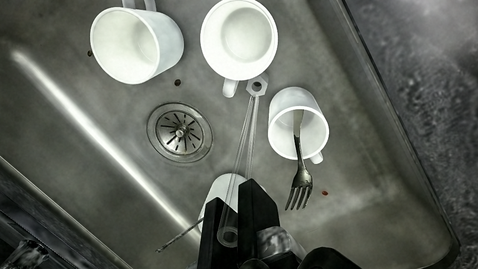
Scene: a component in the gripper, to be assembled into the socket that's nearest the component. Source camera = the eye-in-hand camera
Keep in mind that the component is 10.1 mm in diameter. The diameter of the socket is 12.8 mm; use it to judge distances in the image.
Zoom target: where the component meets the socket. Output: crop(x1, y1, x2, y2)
crop(210, 50, 310, 150)
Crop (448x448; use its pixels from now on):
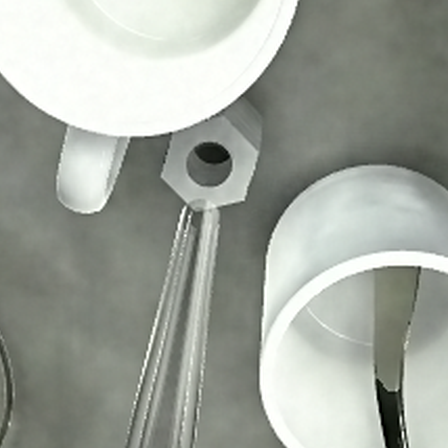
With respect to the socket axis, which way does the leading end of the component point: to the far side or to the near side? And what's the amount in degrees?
Far side, 3 degrees
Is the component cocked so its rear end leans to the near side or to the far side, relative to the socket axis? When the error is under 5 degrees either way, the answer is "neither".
neither
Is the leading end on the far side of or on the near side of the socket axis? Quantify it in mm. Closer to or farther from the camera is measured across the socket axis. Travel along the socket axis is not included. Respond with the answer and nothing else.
Far side, 7.8 mm
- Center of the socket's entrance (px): (209, 164)
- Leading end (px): (200, 218)
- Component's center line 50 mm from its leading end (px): (190, 275)
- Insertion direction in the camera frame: [0.13, -0.44, 0.89]
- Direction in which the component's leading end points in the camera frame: [0.11, -0.39, 0.92]
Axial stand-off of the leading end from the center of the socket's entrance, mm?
Hard to tell from nearly end-on: probably 19 to 50 mm. A side view would settle it.
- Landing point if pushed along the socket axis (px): (206, 192)
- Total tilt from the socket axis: 3 degrees
